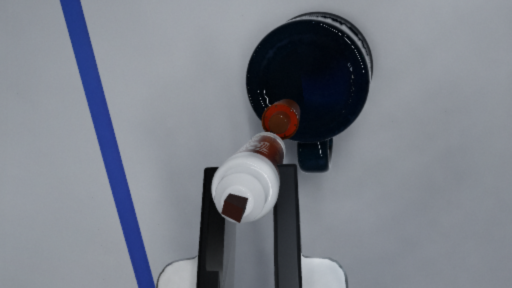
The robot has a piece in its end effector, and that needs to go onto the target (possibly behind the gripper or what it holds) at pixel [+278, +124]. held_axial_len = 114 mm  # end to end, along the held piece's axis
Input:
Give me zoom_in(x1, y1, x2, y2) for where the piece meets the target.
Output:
zoom_in(210, 90, 330, 210)
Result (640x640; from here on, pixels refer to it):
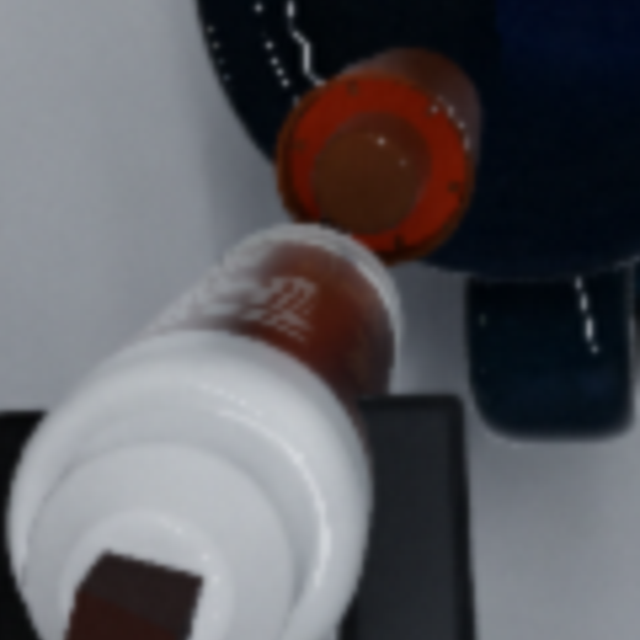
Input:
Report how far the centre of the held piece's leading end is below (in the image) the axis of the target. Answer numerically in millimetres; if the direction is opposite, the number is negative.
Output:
+9
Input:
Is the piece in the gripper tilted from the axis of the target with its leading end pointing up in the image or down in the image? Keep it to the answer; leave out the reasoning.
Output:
down
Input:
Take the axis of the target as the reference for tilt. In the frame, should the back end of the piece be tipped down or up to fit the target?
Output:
down
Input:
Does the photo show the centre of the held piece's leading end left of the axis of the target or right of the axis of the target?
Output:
left
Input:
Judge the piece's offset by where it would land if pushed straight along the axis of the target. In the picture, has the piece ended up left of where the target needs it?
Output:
Yes
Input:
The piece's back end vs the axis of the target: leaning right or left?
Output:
right
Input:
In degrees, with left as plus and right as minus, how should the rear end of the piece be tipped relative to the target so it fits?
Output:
+8°
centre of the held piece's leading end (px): (300, 326)
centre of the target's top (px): (363, 184)
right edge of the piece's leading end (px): (402, 331)
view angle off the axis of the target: 18°
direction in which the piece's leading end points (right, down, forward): [0.09, -0.09, 0.99]
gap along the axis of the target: 15 mm
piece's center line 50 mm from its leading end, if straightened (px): (150, 554)
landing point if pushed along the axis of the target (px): (333, 275)
